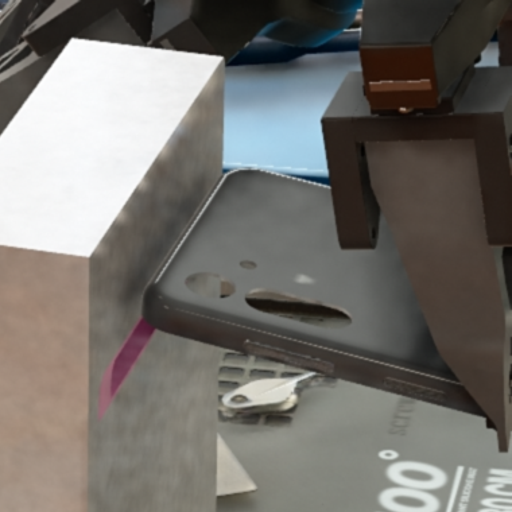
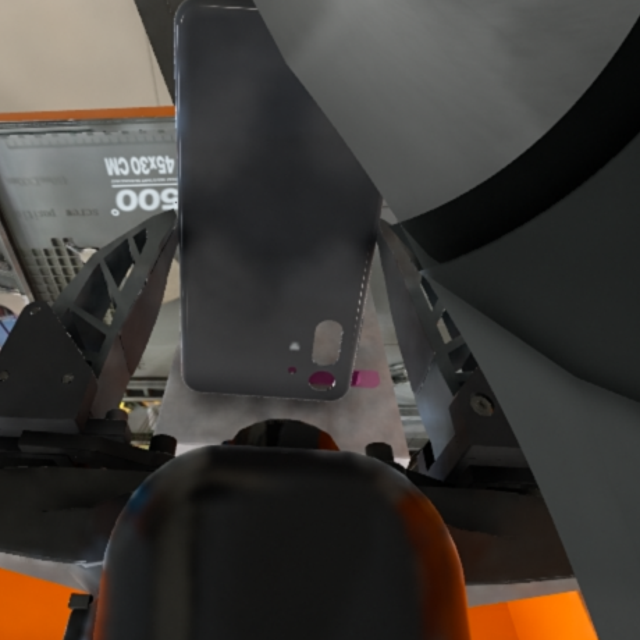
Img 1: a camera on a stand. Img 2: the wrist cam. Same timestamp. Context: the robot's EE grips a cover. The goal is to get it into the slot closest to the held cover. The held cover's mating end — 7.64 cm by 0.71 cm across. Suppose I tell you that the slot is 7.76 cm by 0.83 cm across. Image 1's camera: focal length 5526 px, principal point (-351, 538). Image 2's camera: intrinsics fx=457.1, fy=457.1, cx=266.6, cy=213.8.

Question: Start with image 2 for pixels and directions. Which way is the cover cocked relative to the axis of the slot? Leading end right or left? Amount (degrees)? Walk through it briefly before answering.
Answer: Leading end at (264, 394)
50 mm back along its center line: (271, 304)
If it were straight, that would be at (270, 315)
The difference has a component of 0.1 px right
At about 2.44 px/mm, that's 0.1 / 2.44 = 0.0 mm
Its back end leans asin(0.0 / 50) = 0° that way
Final answer: 0 degrees
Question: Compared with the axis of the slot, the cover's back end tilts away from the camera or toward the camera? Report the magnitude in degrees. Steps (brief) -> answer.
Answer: Leading end at (264, 394)
50 mm back along its center line: (271, 304)
If it were straight, that would be at (270, 315)
The difference has a component of 11.4 px away from the camera
At about 1.72 px/mm, that's 11.4 / 1.72 = 6.6 mm
Its back end leans asin(6.6 / 50) = 8° that way, so its leading end points toward the camera
Final answer: 8 degrees away
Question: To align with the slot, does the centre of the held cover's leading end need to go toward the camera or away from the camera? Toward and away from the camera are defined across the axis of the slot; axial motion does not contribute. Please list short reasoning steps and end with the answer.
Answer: Image 2: leading end at (264, 394), slot at (281, 373)
Image 1: leading end at (179, 238), slot at (159, 306)
Let g be the gap along the axis, d the offset away from image 2's camera, and s the offset to the right in image 2
s ≈ -7.0 mm
In image 2 it looks -9.9 mm out along the axis: 0.63 g + 0.78 d + 0.02 s = -9.9
In image 1 it looks 2.3 mm out along the axis: 0.97 g + 0.1 d - 0.22 s = 2.3
Solving: g = 2.3 mm, d = -14.3 mm
Final answer: Away
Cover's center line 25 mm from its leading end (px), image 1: (284, 265)
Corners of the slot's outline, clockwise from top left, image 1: (205, 218), (205, 250), (110, 398), (111, 366)
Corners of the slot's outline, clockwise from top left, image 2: (203, 361), (359, 371), (361, 385), (201, 375)
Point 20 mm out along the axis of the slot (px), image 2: (284, 345)
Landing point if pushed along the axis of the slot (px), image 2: (264, 397)
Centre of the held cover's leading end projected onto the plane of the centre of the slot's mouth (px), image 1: (169, 237)
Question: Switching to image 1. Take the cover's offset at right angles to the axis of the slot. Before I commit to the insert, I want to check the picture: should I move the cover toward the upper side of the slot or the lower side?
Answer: Move it toward the lower side in the picture.
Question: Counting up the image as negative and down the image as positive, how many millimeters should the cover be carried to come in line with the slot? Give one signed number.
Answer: +16.1 mm
